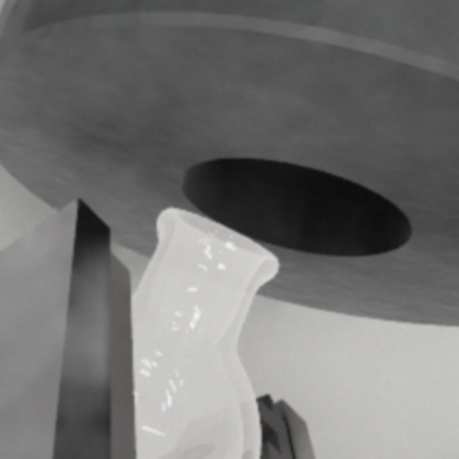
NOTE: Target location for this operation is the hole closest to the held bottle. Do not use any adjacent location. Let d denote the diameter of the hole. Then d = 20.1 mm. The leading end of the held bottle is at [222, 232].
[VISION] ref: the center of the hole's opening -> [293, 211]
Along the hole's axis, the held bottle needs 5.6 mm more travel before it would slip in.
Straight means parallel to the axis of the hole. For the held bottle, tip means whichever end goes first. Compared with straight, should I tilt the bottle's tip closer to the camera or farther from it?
Farther from the camera.
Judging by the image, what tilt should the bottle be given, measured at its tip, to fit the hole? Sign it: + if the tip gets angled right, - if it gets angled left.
-10°
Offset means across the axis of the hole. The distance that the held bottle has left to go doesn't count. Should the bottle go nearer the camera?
No
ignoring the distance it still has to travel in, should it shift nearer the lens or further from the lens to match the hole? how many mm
further from the lens, 7 mm
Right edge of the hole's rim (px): [410, 240]
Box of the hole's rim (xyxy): [180, 158, 412, 256]
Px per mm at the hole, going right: 11.8
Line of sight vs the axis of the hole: 70 degrees
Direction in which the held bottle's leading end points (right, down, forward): [0.41, -0.87, 0.27]
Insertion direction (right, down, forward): [0.25, -0.85, 0.47]
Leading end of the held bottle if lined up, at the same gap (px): [279, 273]
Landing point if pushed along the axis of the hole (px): [239, 167]
